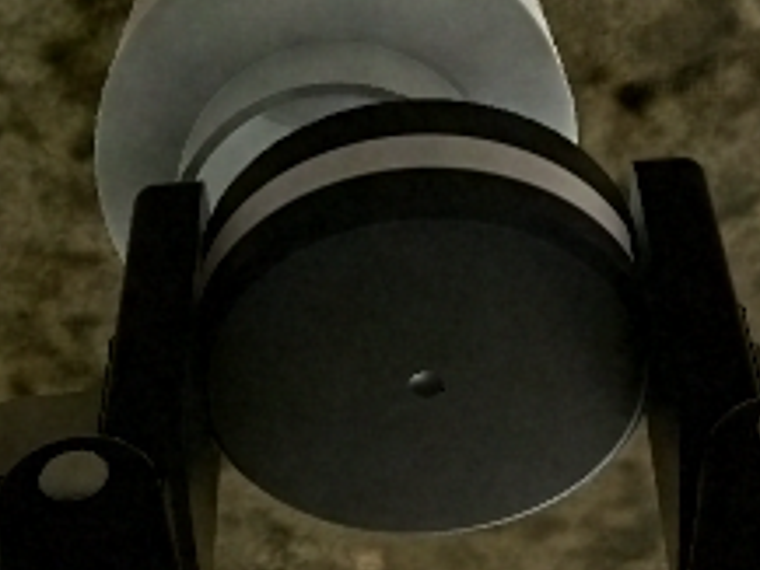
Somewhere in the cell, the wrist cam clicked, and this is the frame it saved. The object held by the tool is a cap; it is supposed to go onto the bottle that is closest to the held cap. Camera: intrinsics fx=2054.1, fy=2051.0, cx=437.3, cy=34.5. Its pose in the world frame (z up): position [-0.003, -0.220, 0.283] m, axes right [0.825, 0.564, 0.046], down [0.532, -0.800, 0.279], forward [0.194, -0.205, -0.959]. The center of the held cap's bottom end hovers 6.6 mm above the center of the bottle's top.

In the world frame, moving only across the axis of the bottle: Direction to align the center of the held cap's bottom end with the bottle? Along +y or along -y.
-y

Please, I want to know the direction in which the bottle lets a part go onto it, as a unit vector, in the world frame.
[0.00, 0.00, -1.00]

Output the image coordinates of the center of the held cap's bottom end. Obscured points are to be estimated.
[419, 270]

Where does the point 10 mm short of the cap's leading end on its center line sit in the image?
[423, 348]

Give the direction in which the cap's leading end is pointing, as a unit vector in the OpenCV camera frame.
[-0.04, -0.58, 0.82]

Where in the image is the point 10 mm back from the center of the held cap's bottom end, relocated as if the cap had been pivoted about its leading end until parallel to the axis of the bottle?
[424, 315]

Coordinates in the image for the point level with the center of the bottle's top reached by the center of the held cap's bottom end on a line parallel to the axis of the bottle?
[417, 242]

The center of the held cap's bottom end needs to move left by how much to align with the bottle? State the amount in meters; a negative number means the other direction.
+0.0074

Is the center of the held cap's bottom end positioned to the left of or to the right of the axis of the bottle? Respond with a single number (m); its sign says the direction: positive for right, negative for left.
+0.0074

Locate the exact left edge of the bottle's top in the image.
[166, 252]

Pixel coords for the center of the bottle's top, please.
[337, 243]

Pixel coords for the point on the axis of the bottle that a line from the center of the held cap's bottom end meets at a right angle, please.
[337, 271]

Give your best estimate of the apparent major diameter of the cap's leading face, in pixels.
441

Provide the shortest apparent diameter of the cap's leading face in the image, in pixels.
329

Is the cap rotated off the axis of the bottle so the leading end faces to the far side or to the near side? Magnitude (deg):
19 deg to the near side

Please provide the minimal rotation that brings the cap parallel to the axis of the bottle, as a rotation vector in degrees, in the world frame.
[-16, -11, 0]
